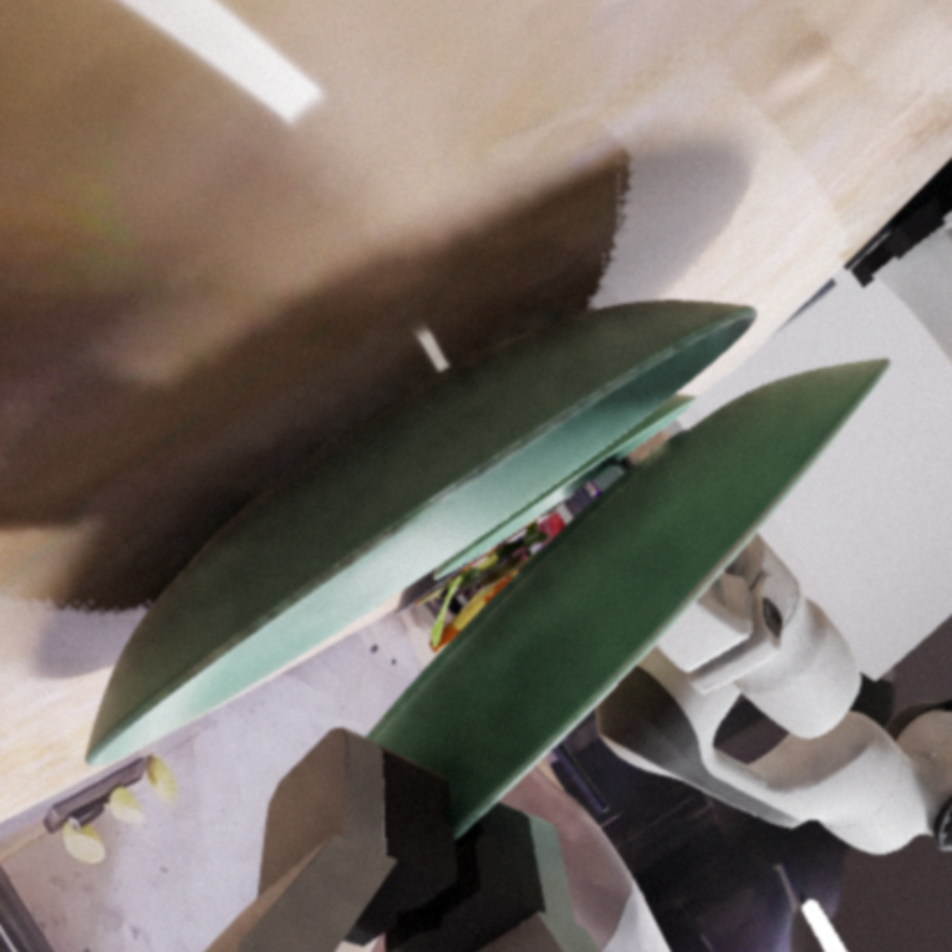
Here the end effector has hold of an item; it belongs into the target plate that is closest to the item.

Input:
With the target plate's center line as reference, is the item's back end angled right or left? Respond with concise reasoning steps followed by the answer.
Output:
Leading end at (525, 619)
20 mm back along its center line: (592, 685)
If it were straight, that would be at (577, 695)
The difference has a component of 17.6 px right
At about 4.73 px/mm, that's 17.6 / 4.73 = 3.7 mm
Its back end leans asin(3.7 / 20) = 11° that way, so its leading end points left
So: Right

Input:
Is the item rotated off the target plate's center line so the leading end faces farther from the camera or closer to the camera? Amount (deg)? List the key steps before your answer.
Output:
If it were straight, the item would be seen about 94° from end-on
It's seen about 84° from end-on
Its back end leans 94 - 84 = 10° closer to the camera, so its leading end points farther from the camera
So: Farther, 10°
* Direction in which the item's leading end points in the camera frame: [-0.68, -0.67, 0.31]
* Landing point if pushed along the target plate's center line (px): (462, 527)
